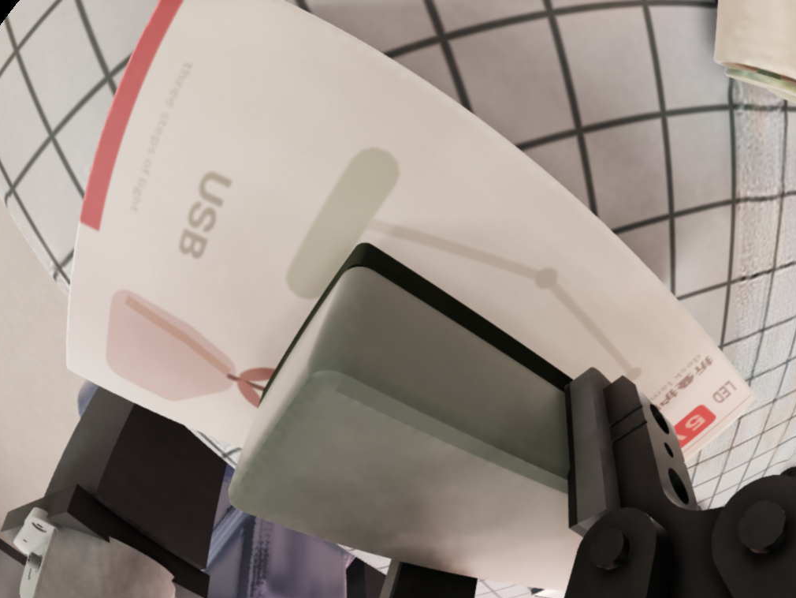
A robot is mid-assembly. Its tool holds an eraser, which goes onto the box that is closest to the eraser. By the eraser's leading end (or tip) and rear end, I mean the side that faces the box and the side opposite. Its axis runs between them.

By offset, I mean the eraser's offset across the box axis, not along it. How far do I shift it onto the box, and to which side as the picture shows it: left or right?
5 mm to the left

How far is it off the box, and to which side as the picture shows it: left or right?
5 mm to the right

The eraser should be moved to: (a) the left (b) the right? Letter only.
a

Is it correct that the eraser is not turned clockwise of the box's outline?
No

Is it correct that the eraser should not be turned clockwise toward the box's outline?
Yes

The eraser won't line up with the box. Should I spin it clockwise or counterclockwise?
Spin it 2° counterclockwise.

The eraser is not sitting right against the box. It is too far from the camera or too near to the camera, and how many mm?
Too far from the camera, by 8 mm.

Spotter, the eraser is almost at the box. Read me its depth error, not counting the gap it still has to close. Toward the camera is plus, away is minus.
-8 mm

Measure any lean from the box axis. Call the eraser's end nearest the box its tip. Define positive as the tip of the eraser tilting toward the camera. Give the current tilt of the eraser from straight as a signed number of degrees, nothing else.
2

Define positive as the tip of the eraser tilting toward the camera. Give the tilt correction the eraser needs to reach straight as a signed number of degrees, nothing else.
-2

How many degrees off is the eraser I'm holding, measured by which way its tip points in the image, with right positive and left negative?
8°

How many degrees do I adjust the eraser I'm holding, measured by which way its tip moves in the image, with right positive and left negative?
-8°
